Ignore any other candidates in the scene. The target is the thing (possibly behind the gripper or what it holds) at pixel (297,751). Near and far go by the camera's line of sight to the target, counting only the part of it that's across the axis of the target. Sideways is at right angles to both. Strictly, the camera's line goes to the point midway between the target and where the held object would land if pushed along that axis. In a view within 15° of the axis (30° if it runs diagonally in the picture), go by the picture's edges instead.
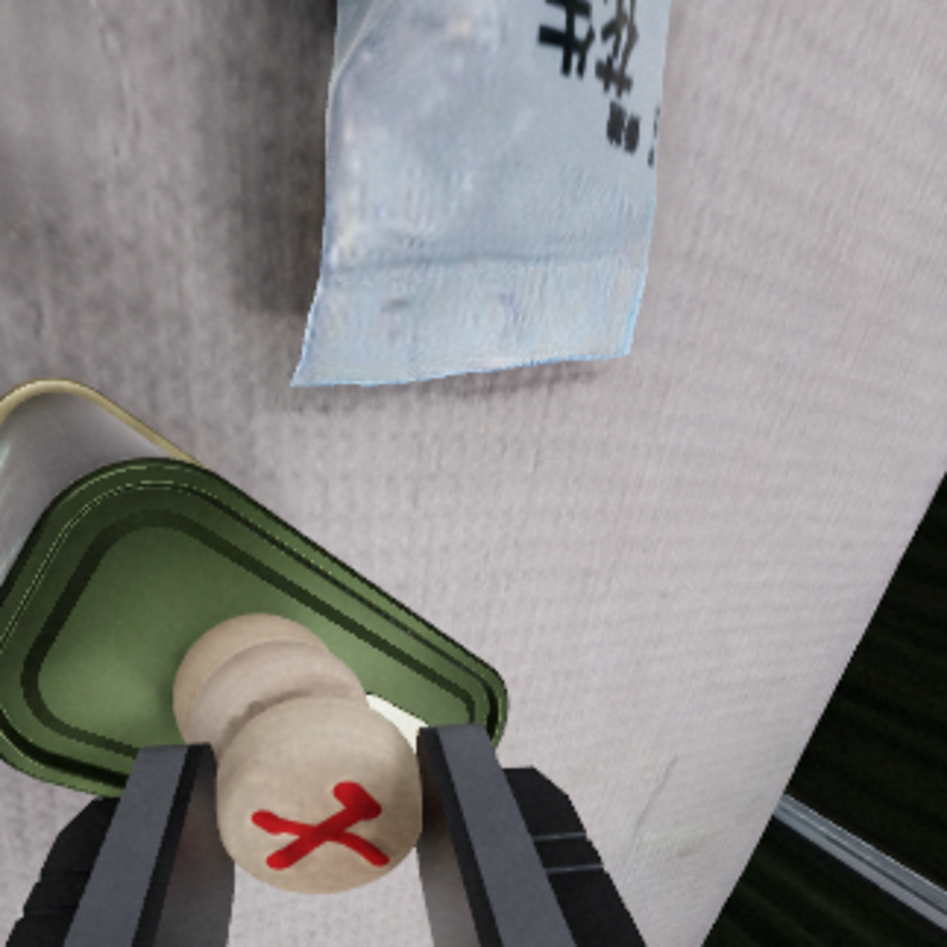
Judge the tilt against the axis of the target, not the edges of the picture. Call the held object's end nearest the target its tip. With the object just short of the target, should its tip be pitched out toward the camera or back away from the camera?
Out toward the camera
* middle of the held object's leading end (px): [320, 772]
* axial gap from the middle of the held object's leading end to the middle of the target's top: 6 mm
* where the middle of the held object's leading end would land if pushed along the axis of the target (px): [302, 748]
